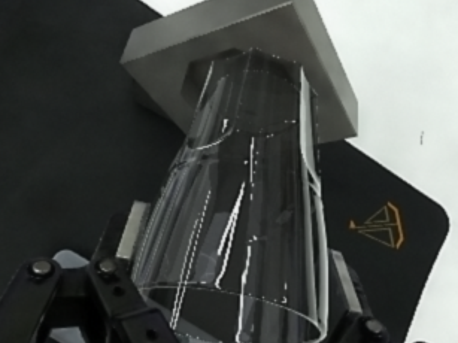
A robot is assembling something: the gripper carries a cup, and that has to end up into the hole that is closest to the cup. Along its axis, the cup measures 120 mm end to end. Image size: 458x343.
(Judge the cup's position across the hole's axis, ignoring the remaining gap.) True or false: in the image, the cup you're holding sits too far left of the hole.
False
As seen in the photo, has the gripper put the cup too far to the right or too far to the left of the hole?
It has put it too far to the right.
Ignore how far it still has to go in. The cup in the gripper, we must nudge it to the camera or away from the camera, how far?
Away from the camera, 6.8 mm.
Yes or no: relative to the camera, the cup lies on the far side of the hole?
No
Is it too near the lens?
Yes
